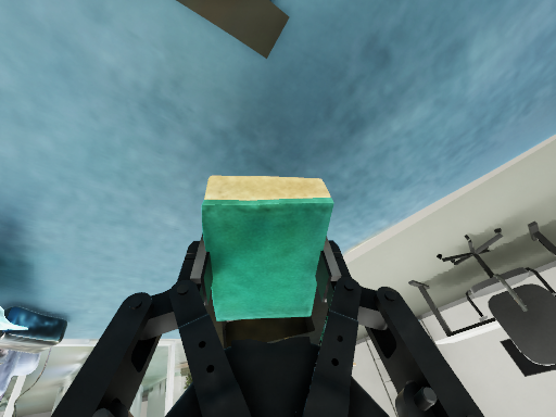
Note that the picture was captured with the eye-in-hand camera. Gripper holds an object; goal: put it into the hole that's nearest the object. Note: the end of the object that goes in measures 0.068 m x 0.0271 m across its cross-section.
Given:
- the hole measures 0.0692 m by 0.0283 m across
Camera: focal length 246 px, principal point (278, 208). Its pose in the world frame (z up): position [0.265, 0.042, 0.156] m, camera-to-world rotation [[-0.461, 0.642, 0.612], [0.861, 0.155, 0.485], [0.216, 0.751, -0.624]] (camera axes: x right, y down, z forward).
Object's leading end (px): (263, 303)
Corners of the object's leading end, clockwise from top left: (219, 290), (304, 287), (310, 317), (215, 322)
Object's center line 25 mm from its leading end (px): (263, 282)
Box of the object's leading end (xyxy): [215, 287, 310, 322]
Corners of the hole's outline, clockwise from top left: (221, 312), (304, 295), (315, 330), (224, 352)
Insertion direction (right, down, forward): [-0.05, 0.65, 0.76]
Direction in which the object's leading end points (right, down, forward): [-0.05, 0.82, 0.57]

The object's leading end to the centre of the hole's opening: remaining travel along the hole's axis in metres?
Hard to tell at this size: about 0.0120 to 0.0340 m. A closer look would settle it.
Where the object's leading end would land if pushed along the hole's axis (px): (263, 310)
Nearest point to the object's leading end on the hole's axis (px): (268, 315)
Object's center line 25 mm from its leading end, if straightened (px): (263, 290)

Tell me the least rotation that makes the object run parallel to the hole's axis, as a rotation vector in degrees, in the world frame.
[-6, 13, 3]

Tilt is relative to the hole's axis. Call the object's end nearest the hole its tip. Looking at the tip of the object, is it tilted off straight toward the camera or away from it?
Toward

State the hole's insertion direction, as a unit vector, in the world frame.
[0.91, 0.42, 0.00]

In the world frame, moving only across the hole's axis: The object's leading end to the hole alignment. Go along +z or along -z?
+z

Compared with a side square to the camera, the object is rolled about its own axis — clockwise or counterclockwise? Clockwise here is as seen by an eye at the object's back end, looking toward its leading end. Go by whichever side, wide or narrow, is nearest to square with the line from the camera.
Counterclockwise

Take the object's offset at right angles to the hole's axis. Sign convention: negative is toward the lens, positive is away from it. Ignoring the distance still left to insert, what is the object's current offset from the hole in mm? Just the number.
8.6

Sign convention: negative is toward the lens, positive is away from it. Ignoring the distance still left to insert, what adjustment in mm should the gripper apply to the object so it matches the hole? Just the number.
-8.6

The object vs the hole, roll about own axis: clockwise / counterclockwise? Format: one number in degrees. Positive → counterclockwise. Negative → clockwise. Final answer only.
-9
